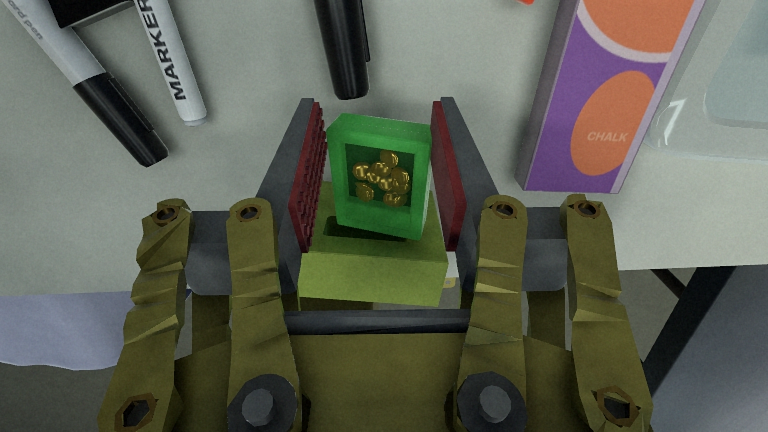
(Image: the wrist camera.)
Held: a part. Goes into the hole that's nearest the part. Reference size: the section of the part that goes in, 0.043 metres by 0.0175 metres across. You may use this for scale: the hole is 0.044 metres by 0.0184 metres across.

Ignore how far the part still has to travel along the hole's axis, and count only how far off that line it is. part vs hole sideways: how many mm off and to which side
6.8 mm, right
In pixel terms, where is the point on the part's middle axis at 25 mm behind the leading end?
(381, 183)
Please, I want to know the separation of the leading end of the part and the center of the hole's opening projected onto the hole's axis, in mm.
4.3
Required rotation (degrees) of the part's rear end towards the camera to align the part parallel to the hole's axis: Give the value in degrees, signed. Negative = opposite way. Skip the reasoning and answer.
-10
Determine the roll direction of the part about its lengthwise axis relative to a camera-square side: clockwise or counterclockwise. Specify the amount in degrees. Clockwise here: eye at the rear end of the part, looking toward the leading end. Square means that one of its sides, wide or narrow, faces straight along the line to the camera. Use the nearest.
16° clockwise
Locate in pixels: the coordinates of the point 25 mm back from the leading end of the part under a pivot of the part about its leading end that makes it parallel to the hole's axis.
(386, 178)
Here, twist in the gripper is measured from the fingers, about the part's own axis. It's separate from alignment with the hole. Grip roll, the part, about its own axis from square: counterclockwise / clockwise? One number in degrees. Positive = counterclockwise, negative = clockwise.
-17
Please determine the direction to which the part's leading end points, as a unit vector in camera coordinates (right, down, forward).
[0.00, 0.74, 0.68]
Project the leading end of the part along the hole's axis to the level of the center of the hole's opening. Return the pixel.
(381, 229)
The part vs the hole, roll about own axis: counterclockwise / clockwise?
Clockwise
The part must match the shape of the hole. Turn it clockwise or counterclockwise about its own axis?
Counterclockwise
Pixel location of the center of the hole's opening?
(367, 228)
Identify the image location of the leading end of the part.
(381, 222)
